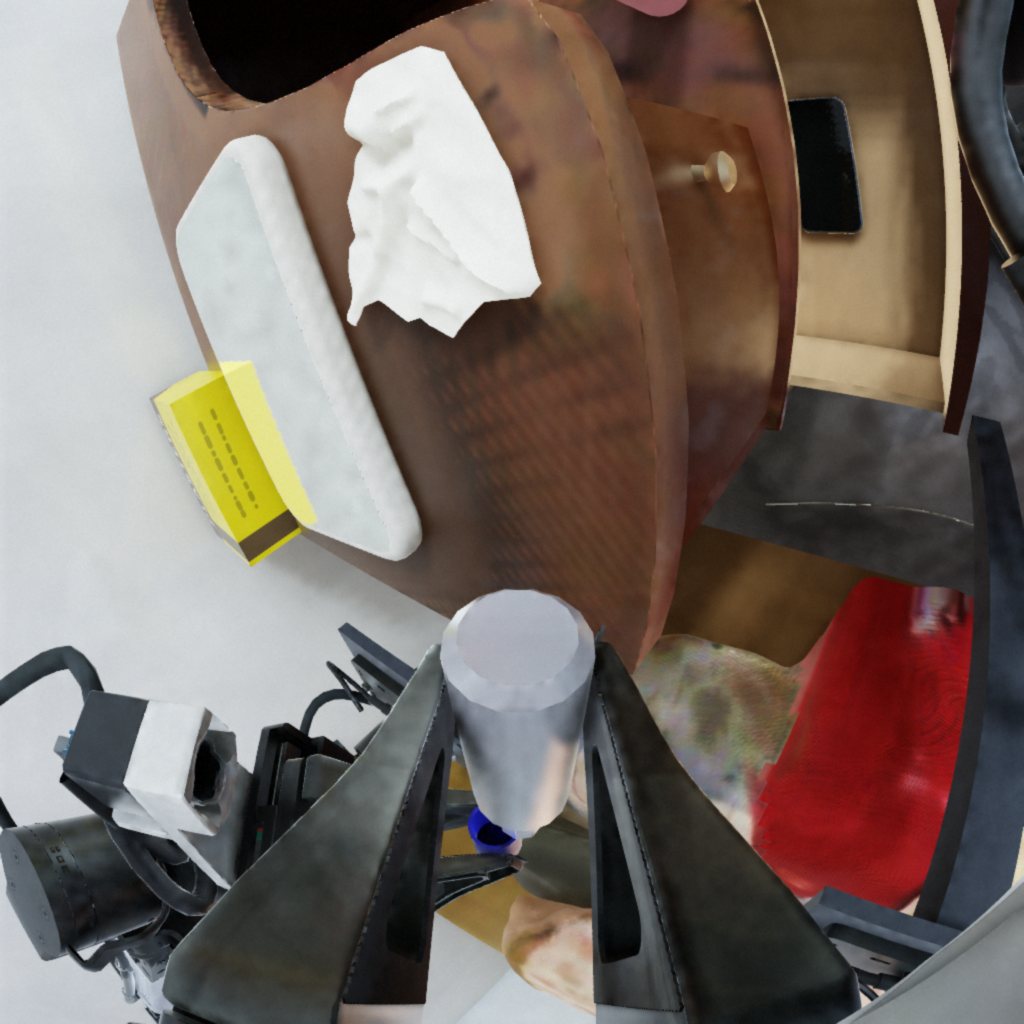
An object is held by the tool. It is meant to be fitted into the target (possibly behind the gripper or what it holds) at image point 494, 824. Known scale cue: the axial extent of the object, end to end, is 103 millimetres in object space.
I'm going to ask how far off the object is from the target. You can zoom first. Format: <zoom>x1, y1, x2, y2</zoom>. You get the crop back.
<zoom>450, 730, 610, 890</zoom>
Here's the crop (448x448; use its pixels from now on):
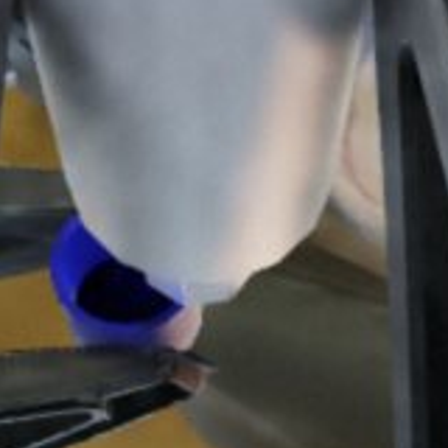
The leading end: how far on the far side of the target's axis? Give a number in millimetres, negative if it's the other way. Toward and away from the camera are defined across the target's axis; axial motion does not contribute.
-1
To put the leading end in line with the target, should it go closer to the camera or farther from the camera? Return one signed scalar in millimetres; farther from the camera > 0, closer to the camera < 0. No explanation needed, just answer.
1
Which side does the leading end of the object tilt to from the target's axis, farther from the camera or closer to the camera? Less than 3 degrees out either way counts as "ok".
ok
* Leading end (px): (198, 253)
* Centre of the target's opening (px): (124, 265)
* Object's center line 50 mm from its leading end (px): (193, 92)
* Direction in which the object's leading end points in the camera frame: [0.02, 0.77, 0.63]
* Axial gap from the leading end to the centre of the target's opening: 5 mm
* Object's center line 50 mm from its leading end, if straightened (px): (191, 89)
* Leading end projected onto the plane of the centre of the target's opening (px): (198, 266)
